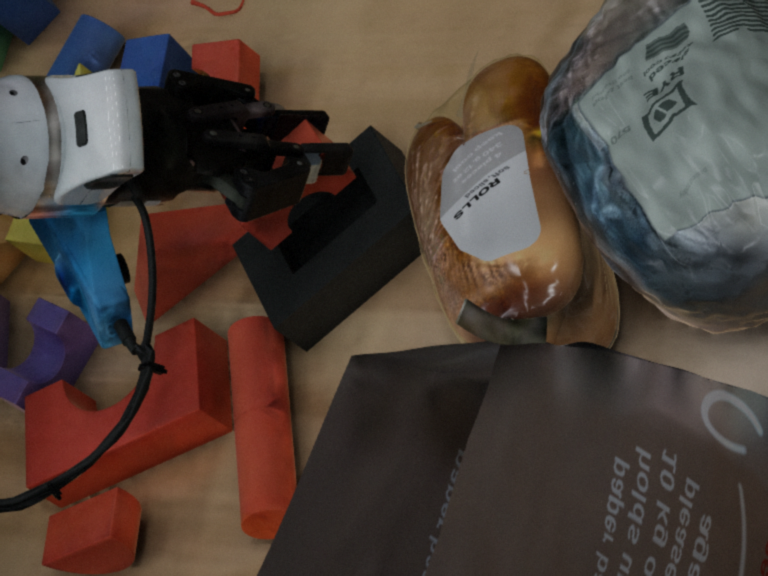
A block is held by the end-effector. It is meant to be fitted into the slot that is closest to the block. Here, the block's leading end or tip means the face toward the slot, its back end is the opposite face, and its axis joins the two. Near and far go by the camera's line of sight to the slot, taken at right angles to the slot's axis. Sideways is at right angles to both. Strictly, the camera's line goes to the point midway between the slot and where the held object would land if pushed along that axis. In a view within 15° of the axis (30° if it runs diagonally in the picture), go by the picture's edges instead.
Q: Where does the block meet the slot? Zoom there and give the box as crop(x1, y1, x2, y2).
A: crop(190, 100, 420, 330)
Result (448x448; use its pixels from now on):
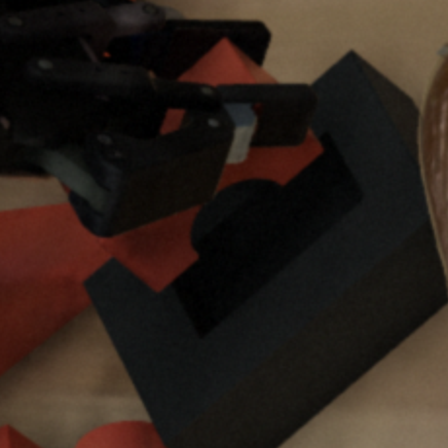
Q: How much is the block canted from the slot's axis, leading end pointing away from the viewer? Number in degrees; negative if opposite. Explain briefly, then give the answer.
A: If it were straight, the block would be seen about 48° from end-on
It's seen about 44° from end-on
Its back end leans 48 - 44 = 4° toward the viewer, so its leading end points away from the viewer
So: 4
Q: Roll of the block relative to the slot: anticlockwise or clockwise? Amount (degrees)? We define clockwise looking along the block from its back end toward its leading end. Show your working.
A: Across its leading end, its midline runs from x=137, y=260 to x=303, y=117
Matched to the slot, that would run from x=135, y=257 to x=305, y=120
So it's rolled about 3° anticlockwise
So: 3° anticlockwise
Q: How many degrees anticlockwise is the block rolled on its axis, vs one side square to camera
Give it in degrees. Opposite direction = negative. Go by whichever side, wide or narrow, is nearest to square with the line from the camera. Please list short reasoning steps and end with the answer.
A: Across its leading end, its midline runs from x=137, y=260 to x=303, y=117
Square to the camera, that would run from x=148, y=273 to x=292, y=104
So it's rolled about 12° clockwise
So: -12
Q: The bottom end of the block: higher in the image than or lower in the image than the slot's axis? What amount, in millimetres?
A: 3.2 mm higher
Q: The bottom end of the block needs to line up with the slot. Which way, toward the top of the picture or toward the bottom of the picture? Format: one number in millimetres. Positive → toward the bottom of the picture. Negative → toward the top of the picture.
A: 3.2
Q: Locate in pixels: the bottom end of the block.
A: x=220, y=189
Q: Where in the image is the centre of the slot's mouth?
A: x=264, y=234
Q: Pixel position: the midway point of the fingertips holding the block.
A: x=285, y=82
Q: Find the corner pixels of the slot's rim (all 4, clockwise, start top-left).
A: x=164, y=270, x=327, y=129, x=365, y=198, x=200, y=340
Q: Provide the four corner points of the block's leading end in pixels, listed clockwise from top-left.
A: x=116, y=226, x=281, y=84, x=326, y=150, x=158, y=294
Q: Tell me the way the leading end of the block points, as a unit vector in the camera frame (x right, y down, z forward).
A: [0.51, 0.43, 0.75]
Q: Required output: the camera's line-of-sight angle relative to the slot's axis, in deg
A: 47
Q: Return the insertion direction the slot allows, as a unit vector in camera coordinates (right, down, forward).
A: [0.57, 0.43, 0.70]
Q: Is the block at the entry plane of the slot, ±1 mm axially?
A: no
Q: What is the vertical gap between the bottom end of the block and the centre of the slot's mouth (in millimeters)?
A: 28.5
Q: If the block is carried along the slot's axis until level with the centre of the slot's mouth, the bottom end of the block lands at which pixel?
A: x=269, y=226
